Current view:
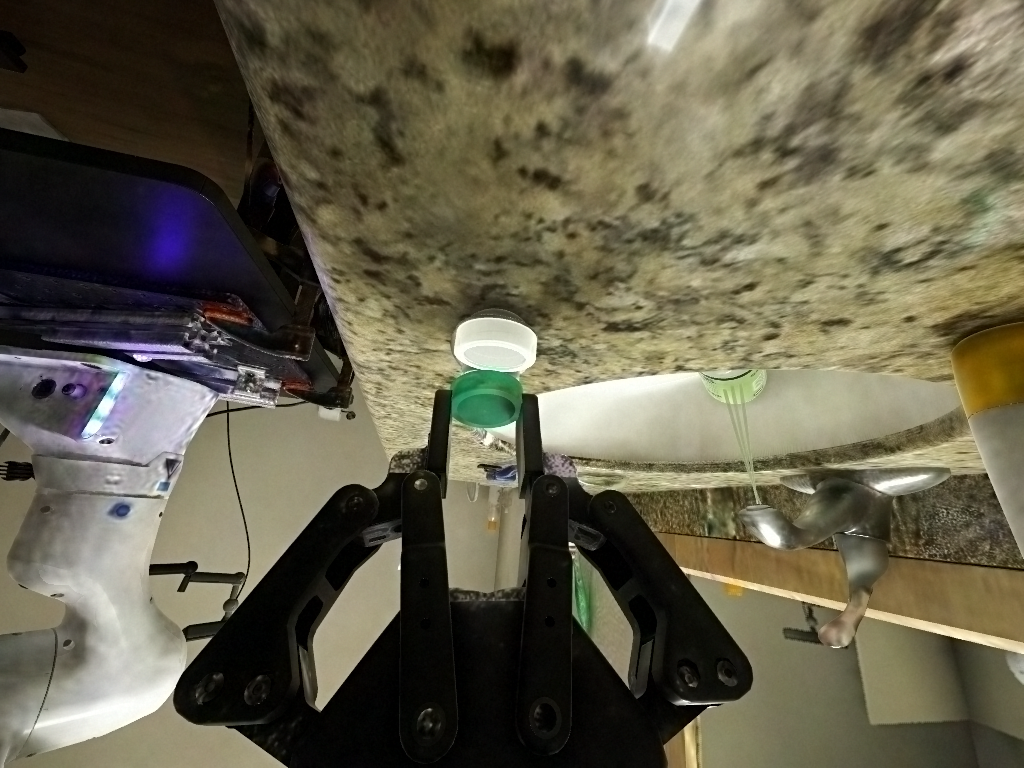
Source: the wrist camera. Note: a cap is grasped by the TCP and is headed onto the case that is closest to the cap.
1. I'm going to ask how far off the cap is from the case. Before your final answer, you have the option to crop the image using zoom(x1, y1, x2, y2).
zoom(440, 320, 560, 440)
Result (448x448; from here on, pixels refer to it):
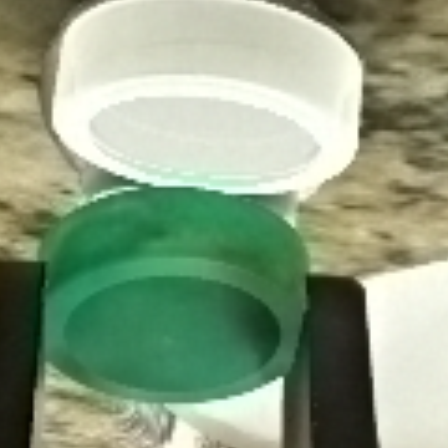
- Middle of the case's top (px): (186, 221)
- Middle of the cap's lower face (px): (174, 269)
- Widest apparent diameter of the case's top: 219 px
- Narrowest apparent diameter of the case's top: 70 px
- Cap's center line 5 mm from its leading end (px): (173, 306)
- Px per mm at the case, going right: 8.2
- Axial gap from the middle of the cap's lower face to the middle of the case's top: 9.9 mm
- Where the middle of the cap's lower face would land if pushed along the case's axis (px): (183, 186)
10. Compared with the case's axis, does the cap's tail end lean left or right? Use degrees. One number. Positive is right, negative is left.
4
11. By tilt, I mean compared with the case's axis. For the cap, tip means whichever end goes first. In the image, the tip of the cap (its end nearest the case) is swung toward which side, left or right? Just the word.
left
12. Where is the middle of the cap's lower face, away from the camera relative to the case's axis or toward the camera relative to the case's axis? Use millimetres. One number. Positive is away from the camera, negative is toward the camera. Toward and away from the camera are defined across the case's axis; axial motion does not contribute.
-12.4
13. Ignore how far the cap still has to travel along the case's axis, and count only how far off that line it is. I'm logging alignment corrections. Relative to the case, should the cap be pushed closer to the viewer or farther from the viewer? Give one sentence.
It should be pushed farther from the viewer.
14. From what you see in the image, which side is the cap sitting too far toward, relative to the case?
The left
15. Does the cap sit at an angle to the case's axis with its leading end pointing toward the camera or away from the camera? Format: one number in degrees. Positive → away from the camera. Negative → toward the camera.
18
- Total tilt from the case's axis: 19°
